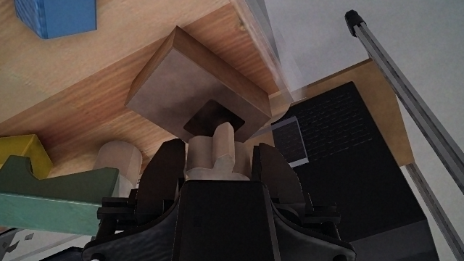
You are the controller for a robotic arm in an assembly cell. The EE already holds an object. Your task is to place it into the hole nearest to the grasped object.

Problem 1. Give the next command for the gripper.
Twist the object 20° counterclockwise, as seen from its back end. Shift the object 3.1 mm left and 5.7 mm toward the camera. Then guide it straight in.
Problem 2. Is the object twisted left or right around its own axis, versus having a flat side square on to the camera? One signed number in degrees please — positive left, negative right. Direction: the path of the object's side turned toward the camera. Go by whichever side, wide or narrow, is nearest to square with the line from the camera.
31
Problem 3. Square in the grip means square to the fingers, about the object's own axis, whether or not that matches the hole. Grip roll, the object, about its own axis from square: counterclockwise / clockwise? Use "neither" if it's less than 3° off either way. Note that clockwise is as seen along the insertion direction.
counterclockwise
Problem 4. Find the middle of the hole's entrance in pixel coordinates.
(214, 124)
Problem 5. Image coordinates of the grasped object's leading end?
(219, 145)
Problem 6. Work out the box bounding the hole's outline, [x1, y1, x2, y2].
[181, 97, 246, 149]
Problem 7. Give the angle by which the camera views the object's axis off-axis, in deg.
41°
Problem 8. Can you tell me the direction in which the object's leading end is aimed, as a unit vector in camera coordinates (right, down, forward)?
[-0.02, -0.63, 0.78]
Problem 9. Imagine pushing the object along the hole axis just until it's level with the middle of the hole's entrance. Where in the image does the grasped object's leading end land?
(219, 132)
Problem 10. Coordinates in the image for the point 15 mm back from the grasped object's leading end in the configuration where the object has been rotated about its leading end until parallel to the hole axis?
(219, 164)
